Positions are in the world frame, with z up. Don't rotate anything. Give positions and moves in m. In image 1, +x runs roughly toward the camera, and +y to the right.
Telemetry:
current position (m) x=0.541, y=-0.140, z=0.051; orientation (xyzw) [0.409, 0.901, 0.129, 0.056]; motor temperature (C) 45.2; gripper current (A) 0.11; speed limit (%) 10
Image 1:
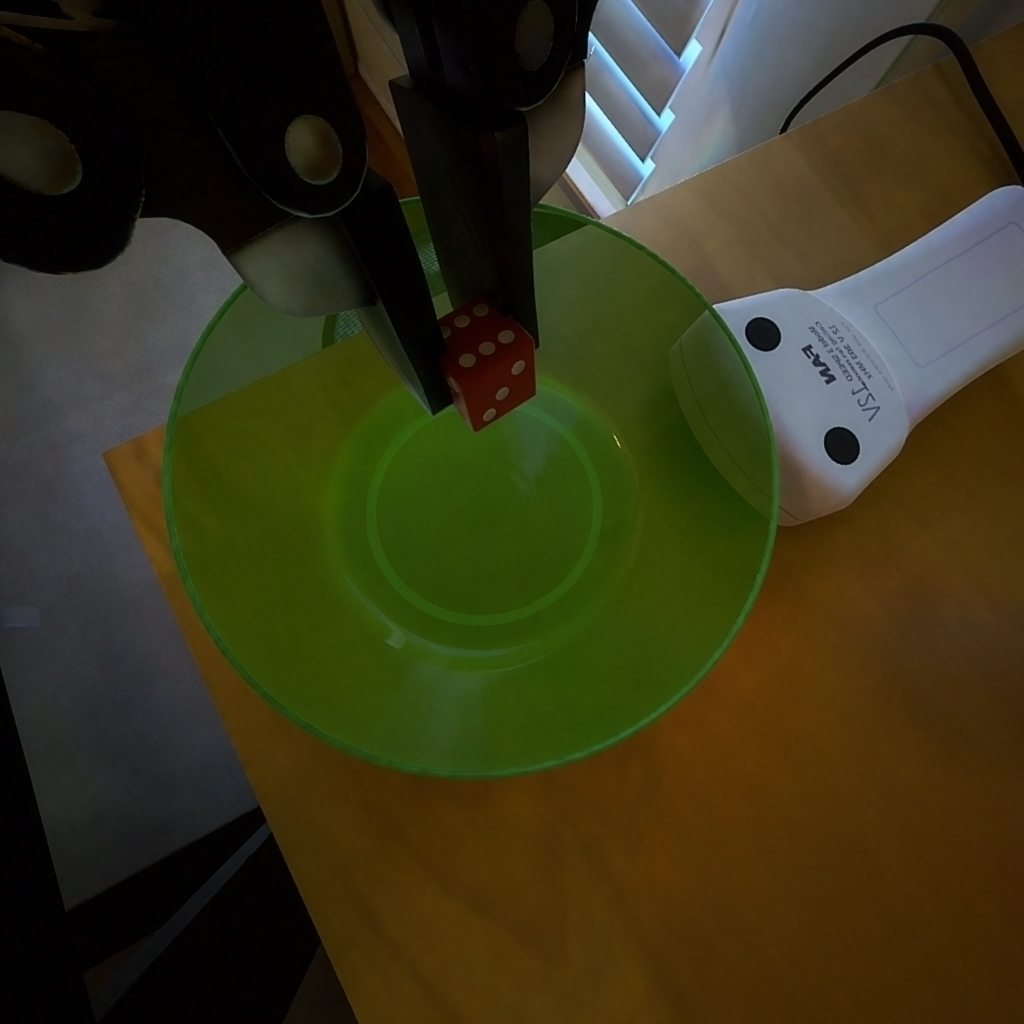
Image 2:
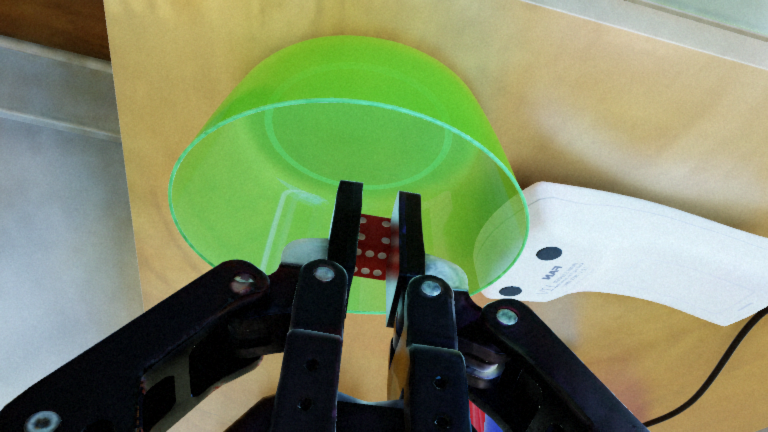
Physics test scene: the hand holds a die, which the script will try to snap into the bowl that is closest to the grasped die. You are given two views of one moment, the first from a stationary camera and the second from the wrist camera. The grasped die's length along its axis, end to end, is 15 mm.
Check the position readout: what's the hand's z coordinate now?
0.051
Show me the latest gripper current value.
0.11 A
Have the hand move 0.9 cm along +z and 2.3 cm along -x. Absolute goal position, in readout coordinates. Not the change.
x=0.518, y=-0.140, z=0.060
